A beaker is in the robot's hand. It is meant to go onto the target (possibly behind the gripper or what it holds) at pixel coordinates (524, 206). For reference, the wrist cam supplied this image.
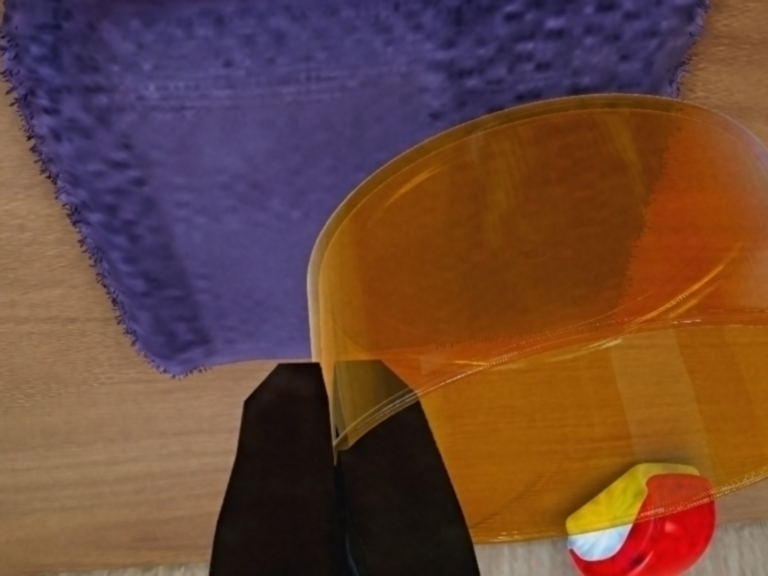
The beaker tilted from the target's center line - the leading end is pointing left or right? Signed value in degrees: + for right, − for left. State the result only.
2
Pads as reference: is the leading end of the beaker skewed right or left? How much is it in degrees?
3° left
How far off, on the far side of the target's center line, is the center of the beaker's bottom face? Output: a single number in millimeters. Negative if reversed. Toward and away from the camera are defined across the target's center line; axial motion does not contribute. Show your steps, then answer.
Leading end at [536, 249], target at [524, 206]
Gap along the axis ≈ 8.6 mm
Pushed straight on, it lands at [525, 212]
Its miss has a component of 5.6 px away from the camera
Scale that way ≈ 3.43 px/mm
Offset = 5.6 / 3.43 = 1.6 mm
Answer: 1.6
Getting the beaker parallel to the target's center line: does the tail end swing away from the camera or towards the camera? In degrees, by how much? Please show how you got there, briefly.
If it were straight, the beaker would be seen about 55° from end-on
It's seen about 58° from end-on
Its tail end leans 58 - 55 = 3° away from the camera, so its leading end points towards the camera
Answer: 3° towards
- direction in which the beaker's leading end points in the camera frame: [-0.13, -0.84, 0.52]
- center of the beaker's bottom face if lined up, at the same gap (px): [535, 244]
